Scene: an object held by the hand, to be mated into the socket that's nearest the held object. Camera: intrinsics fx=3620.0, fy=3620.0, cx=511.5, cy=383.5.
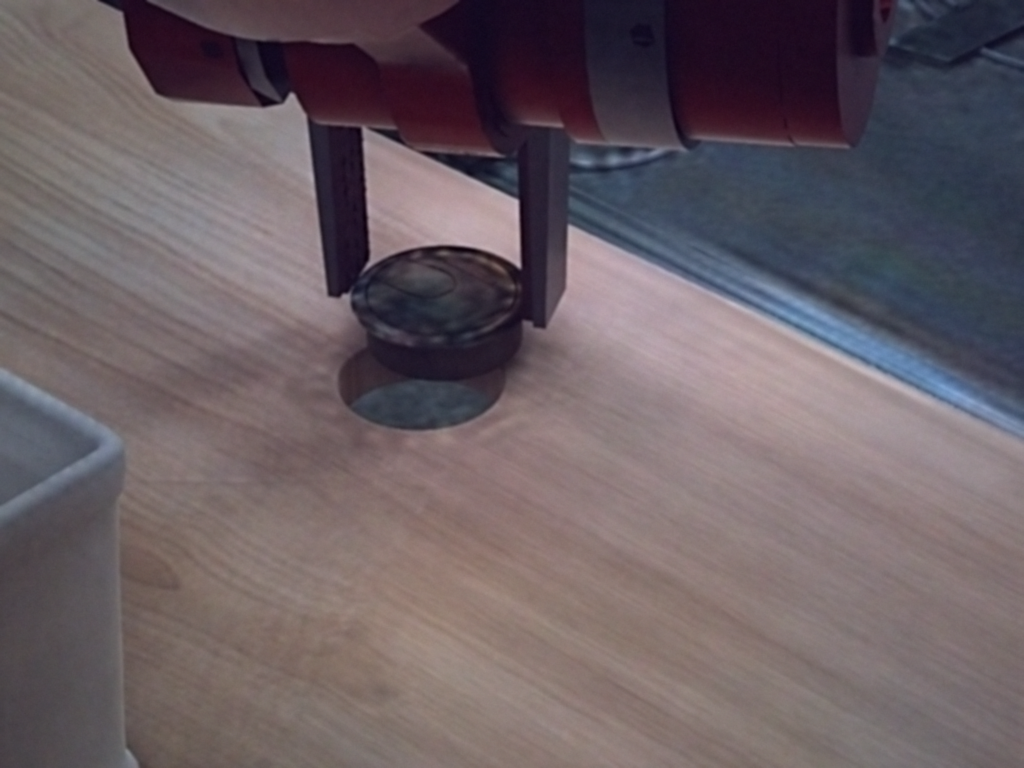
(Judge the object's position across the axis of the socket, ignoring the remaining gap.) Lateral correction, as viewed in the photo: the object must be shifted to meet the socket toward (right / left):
Left

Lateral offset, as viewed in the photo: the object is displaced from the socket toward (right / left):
Right

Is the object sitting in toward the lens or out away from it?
out

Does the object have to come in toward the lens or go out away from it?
in
